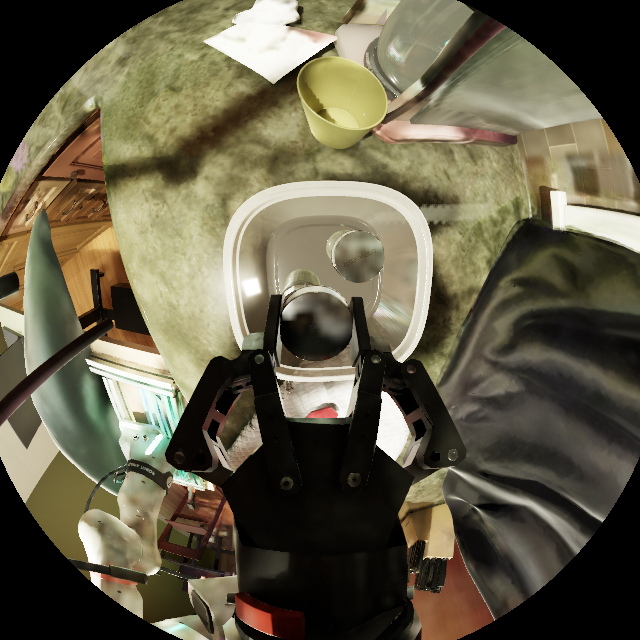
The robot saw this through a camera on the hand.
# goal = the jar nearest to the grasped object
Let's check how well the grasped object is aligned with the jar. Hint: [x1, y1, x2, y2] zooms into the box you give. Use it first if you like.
[210, 220, 380, 390]
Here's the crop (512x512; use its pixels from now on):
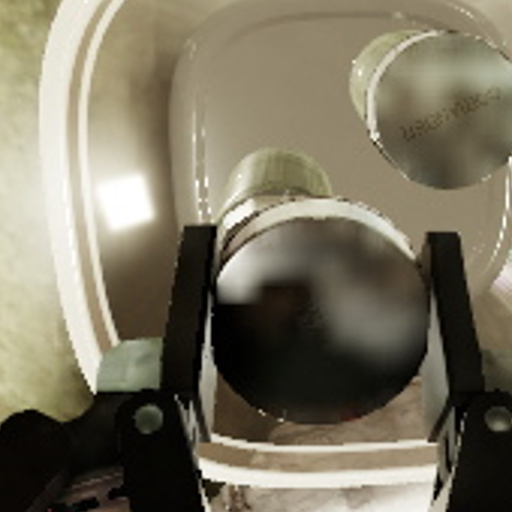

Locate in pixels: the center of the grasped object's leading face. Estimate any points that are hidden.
(317, 300)

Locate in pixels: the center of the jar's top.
(274, 267)

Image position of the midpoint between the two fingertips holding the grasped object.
(317, 251)

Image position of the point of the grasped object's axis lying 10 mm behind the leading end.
(318, 319)

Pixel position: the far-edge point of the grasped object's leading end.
(317, 397)

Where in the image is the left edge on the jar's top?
(208, 268)

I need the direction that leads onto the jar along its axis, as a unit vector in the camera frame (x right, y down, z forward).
[-0.05, -0.38, 0.92]

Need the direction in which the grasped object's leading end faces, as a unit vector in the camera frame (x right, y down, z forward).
[-0.04, -0.35, 0.93]

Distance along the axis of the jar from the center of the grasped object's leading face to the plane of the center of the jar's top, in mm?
Unclear at this size: roughly 54 to 75 mm. A closer look would help.

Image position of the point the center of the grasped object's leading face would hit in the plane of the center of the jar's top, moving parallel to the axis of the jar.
(310, 223)

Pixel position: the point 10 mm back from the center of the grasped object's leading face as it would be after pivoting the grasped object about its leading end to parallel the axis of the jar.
(319, 320)

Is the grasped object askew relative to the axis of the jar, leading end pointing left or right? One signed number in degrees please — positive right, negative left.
1

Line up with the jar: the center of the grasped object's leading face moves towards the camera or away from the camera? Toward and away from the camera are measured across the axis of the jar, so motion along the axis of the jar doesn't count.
Away

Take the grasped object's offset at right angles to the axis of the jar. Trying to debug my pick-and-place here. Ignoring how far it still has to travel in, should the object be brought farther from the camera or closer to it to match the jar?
Farther

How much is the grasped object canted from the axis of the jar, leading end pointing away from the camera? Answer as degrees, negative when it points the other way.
2
